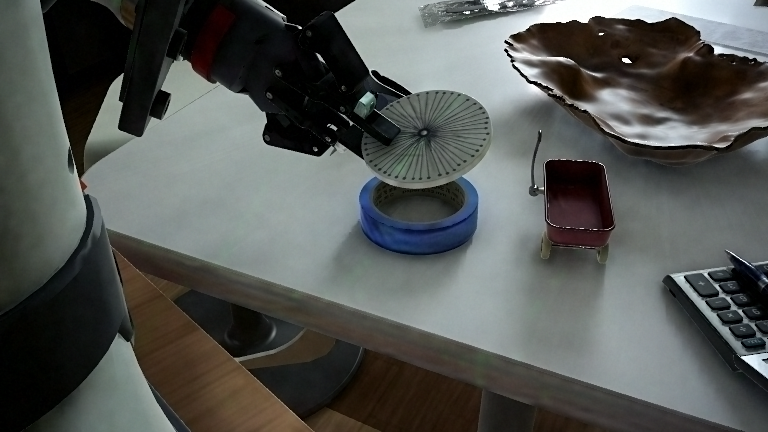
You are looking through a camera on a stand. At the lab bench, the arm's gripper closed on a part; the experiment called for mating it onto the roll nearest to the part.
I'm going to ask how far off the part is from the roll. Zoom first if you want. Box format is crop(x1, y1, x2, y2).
crop(340, 50, 570, 280)
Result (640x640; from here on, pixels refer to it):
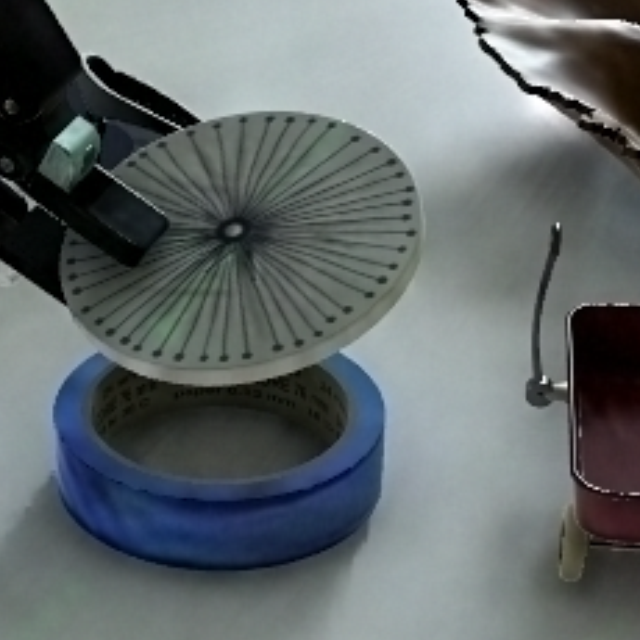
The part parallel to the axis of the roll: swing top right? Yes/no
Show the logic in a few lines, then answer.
Bottom at [242, 252]
10 mm back along its center line: [236, 226]
If it were straight, that would be at [243, 220]
The difference has a component of 7.0 px left
At about 3.58 px/mm, that's 7.0 / 3.58 = 2.0 mm
Its top leans asin(2.0 / 10) = 12° that way, so its bottom points right
Final answer: Yes
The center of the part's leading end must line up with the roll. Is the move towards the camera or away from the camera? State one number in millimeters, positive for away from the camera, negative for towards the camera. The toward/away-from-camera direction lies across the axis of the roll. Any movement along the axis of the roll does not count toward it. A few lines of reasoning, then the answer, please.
Bottom at [242, 252], roll at [219, 406]
Gap along the axis ≈ 45.2 mm
Pushed straight on, it lands at [241, 387]
Its miss has a component of 18.3 px away from the camera
Scale that way ≈ 1.82 px/mm
Offset = 18.3 / 1.82 = 10.1 mm
Final answer: -10.1
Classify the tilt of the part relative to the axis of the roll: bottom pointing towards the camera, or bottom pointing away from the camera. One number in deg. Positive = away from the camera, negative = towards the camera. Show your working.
Bottom at [242, 252]
10 mm back along its center line: [236, 226]
If it were straight, that would be at [243, 220]
The difference has a component of 4.4 px towards the camera
At about 1.66 px/mm, that's 4.4 / 1.66 = 2.7 mm
Its top leans asin(2.7 / 10) = 16° that way, so its bottom points away from the camera
Final answer: 16
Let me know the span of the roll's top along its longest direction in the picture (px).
332 px
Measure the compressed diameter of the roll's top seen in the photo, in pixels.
177 px
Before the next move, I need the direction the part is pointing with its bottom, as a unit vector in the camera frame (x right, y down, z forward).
[0.23, 0.63, 0.74]
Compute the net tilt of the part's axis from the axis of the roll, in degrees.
19°
